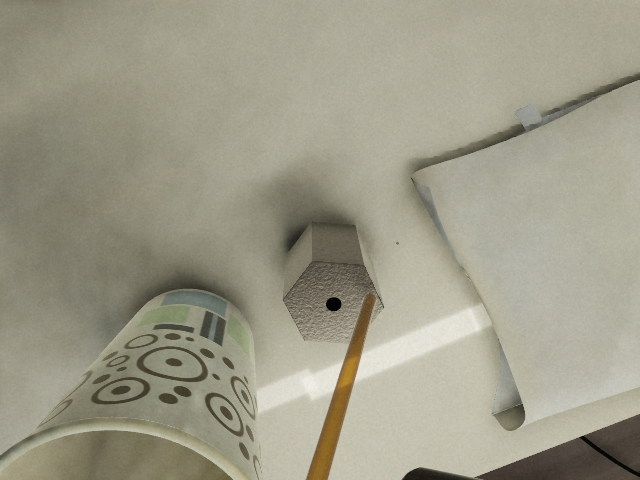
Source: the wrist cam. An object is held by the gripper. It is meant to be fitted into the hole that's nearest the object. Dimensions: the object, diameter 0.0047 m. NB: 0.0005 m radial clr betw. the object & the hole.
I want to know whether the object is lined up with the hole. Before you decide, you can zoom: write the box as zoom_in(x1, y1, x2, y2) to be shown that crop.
zoom_in(310, 240, 450, 380)
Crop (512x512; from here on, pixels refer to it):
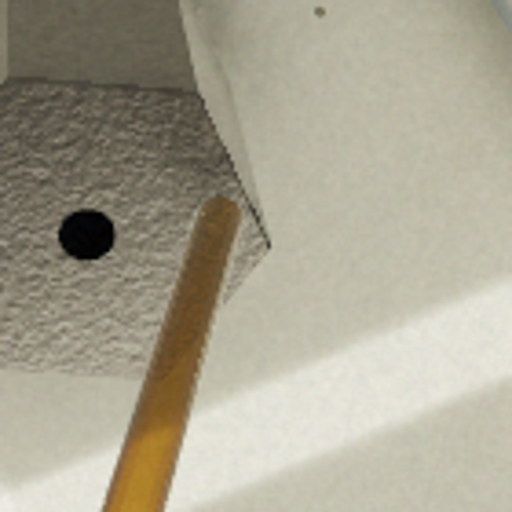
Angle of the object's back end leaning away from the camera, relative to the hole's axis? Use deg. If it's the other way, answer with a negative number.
-2
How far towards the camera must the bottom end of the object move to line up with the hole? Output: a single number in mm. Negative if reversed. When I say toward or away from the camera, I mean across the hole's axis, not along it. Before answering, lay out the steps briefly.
Leading end at [220, 215], hole at [86, 235]
Gap along the axis ≈ 3.9 mm
Pushed straight in, it lands at [216, 198]
Its miss has a component of 17.7 px closer to the camera
Scale that way ≈ 8.97 px/mm
Offset = 17.7 / 8.97 = 2.0 mm
So: -2.0
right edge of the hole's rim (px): [115, 230]
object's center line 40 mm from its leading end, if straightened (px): [265, 424]
